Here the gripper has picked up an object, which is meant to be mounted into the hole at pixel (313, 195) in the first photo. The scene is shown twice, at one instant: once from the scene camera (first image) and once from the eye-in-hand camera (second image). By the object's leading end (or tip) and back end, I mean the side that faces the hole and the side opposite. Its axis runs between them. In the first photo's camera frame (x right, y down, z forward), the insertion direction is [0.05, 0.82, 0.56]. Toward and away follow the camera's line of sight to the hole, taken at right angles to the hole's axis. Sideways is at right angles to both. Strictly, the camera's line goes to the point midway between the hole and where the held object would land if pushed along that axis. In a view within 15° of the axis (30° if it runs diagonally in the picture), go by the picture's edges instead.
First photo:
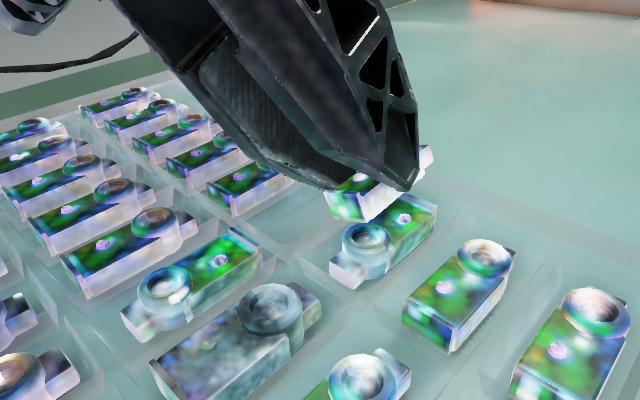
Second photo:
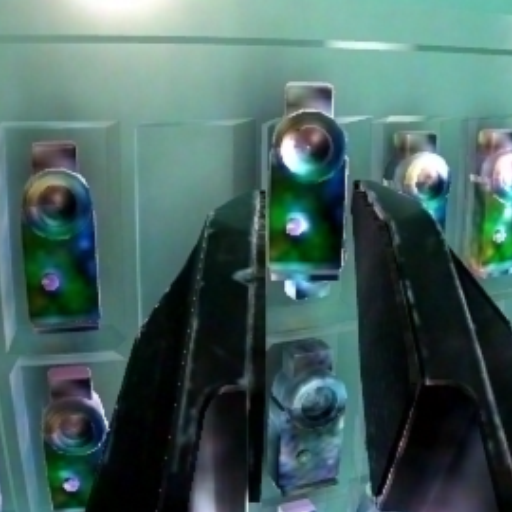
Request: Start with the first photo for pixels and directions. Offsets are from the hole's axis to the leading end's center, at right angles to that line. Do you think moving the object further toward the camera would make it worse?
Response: Yes
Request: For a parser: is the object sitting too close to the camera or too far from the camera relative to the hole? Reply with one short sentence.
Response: It is too close to the camera.
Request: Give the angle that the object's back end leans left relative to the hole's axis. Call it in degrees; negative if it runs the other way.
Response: 18
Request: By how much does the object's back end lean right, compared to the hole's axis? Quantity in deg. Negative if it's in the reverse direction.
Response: -18
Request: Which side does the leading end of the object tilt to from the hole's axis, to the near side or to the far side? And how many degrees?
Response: near side, 11°
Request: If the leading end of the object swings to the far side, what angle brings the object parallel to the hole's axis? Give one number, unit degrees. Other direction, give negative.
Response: 11
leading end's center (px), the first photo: (389, 189)
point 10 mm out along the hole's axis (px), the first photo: (311, 164)
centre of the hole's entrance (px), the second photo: (196, 234)
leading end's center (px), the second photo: (305, 176)
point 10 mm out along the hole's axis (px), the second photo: (212, 249)
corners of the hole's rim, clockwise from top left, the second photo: (134, 119), (255, 117), (253, 334), (139, 346)
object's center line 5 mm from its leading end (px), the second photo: (307, 182)
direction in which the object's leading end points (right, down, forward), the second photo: [0.07, -0.12, 0.99]
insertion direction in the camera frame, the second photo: [-0.29, -0.04, 0.96]
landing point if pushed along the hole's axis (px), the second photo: (295, 172)
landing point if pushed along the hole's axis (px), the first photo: (388, 203)
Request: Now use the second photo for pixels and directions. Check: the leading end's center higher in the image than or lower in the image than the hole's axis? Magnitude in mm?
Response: higher, 18.4 mm
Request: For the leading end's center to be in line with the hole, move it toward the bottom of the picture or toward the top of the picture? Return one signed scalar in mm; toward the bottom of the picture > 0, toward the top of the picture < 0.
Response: 18.4
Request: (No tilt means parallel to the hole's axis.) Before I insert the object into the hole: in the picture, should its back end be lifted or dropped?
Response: Lifted
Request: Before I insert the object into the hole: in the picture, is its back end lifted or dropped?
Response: Dropped
